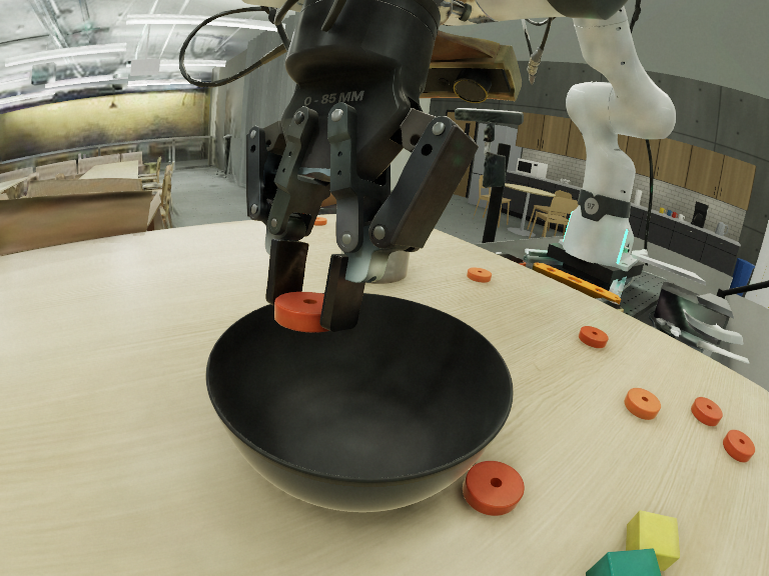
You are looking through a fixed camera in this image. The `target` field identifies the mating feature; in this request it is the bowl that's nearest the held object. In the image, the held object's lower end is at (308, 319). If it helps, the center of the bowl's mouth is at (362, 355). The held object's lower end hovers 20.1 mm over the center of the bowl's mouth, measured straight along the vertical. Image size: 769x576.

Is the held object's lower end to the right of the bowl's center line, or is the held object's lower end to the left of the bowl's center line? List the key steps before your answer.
Bottom at (308, 319), bowl at (362, 355)
Gap along the axis ≈ 20.1 mm
Pushed straight in, it lands at (308, 351)
Its miss has a component of 53.7 px left
Scale that way ≈ 1.8 px/mm
Offset = 53.7 / 1.8 = 29.8 mm
So: Left

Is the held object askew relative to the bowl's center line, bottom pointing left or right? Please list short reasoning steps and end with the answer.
Bottom at (308, 319)
10 mm back along its center line: (309, 301)
If it were straight, that would be at (308, 302)
The difference has a component of 0.8 px right
At about 1.91 px/mm, that's 0.8 / 1.91 = 0.4 mm
Its upper end leans asin(0.4 / 10) = 2° that way, so its bottom points left
So: Left

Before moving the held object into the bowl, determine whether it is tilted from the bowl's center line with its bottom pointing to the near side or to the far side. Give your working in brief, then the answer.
If it were straight, the held object would be seen about 61° from end-on
It's seen about 69° from end-on
Its upper end leans 69 - 61 = 8° to the far side, so its bottom points to the near side
So: Near side

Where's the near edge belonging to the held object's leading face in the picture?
(305, 332)

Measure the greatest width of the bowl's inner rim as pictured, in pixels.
302 px

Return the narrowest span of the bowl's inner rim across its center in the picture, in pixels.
181 px

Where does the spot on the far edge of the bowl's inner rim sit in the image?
(357, 292)

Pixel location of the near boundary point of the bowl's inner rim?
(372, 477)

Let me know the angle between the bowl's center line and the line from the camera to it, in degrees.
56 degrees

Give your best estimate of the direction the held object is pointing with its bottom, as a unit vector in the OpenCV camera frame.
[-0.13, 0.96, 0.26]
